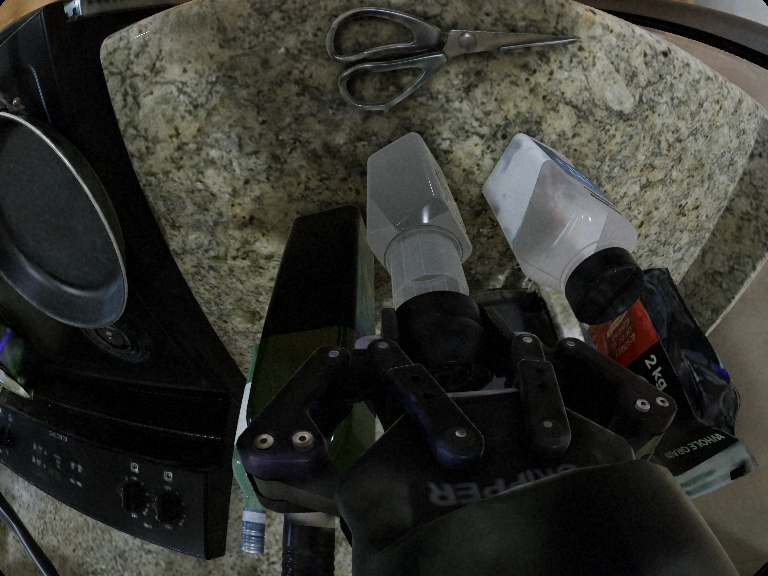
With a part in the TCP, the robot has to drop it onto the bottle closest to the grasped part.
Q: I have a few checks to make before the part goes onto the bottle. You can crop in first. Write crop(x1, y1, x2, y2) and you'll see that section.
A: crop(330, 200, 530, 400)
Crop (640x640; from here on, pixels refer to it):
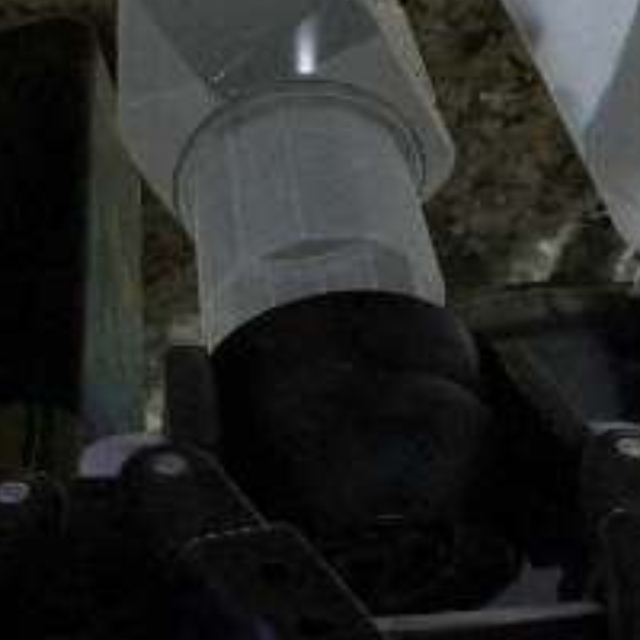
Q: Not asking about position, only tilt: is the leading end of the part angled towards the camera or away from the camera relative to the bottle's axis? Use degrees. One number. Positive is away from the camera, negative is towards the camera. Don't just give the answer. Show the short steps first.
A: Leading end at (337, 378)
30 mm back along its center line: (362, 537)
If it were straight, that would be at (362, 532)
The difference has a component of 4.9 px away from the camera
At about 3.13 px/mm, that's 4.9 / 3.13 = 1.6 mm
Its back end leans asin(1.6 / 30) = 3° that way, so its leading end points towards the camera
Final answer: -3
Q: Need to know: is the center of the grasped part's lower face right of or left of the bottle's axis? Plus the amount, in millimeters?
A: Right, 0.3 mm
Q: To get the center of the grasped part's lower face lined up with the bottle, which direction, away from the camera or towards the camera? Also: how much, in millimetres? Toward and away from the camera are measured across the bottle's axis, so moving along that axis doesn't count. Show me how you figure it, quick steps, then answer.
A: Leading end at (337, 378), bottle at (324, 319)
Gap along the axis ≈ 6.1 mm
Pushed straight on, it lands at (332, 351)
Its miss has a component of 32.0 px away from the camera
Scale that way ≈ 3.78 px/mm
Offset = 32.0 / 3.78 = 8.5 mm
Final answer: Towards, 8.5 mm
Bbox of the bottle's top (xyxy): [203, 230, 444, 394]
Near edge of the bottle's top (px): (308, 233)
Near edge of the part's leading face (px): (321, 291)
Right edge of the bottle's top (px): (445, 297)
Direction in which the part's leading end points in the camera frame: [-0.04, -0.76, 0.65]
